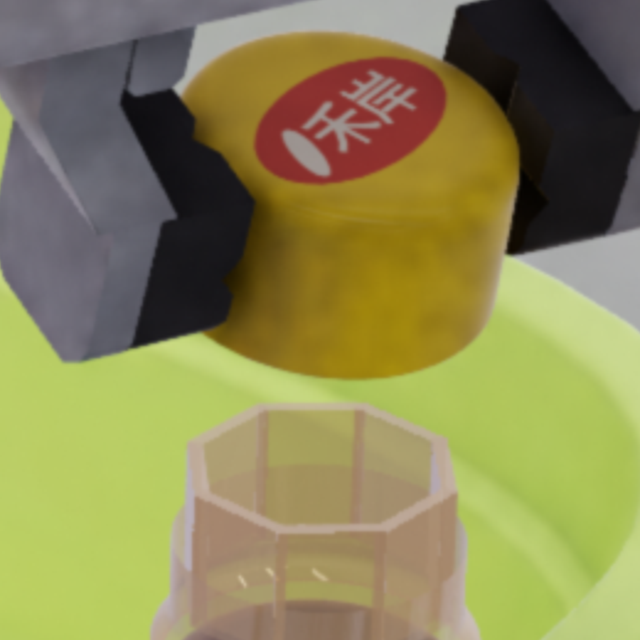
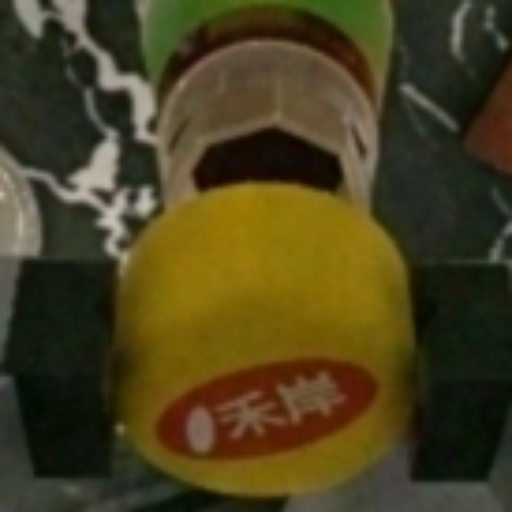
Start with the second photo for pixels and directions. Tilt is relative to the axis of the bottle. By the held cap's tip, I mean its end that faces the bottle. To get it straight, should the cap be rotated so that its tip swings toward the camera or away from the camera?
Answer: Away from the camera
